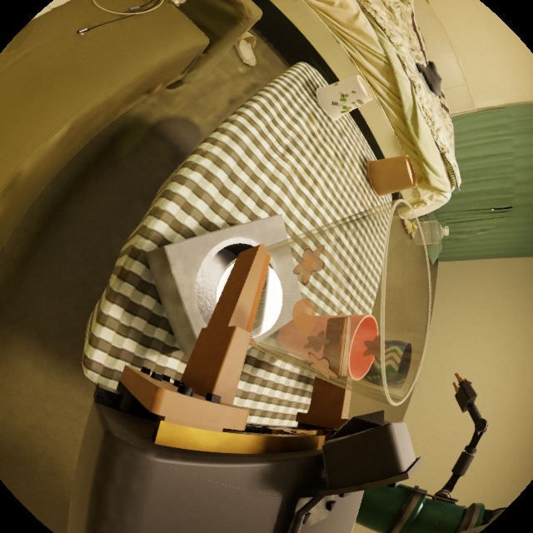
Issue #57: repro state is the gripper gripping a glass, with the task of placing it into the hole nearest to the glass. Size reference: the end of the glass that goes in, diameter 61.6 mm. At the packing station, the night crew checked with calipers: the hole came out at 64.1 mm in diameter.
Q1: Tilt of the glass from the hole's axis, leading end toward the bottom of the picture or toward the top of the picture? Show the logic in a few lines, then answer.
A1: Leading end at (251, 297)
50 mm back along its center line: (315, 301)
If it were straight, that would be at (315, 306)
The difference has a component of 4.9 px toward the top of the picture
At about 2.11 px/mm, that's 4.9 / 2.11 = 2.3 mm
Its back end leans asin(2.3 / 50) = 3° that way, so its leading end points toward the bottom of the picture
Final answer: down

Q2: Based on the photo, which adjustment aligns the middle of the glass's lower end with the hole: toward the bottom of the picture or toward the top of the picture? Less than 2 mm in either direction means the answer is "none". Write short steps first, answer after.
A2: Leading end at (251, 297), hole at (242, 289)
Gap along the axis ≈ 17.0 mm
Pushed straight in, it lands at (236, 295)
Its miss has a component of 7.2 px toward the bottom of the picture
Scale that way ≈ 1.44 px/mm
Offset = 7.2 / 1.44 = 5.0 mm
Final answer: up

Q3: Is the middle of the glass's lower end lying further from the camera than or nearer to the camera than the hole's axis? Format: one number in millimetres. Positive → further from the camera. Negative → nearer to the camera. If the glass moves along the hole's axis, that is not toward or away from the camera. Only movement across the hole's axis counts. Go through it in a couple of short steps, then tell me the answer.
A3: Leading end at (251, 297), hole at (242, 289)
Gap along the axis ≈ 17.0 mm
Pushed straight in, it lands at (236, 295)
Its miss has a component of 5.9 px nearer to the camera
Scale that way ≈ 1.19 px/mm
Offset = 5.9 / 1.19 = 5.0 mm
Final answer: -5.0

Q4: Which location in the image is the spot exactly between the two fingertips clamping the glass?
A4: (305, 293)

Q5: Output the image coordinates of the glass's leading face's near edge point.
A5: (213, 293)

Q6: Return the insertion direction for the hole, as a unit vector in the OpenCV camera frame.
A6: [-0.65, 0.02, 0.76]

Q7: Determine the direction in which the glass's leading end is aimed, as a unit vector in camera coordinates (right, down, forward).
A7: [-0.66, 0.06, 0.75]
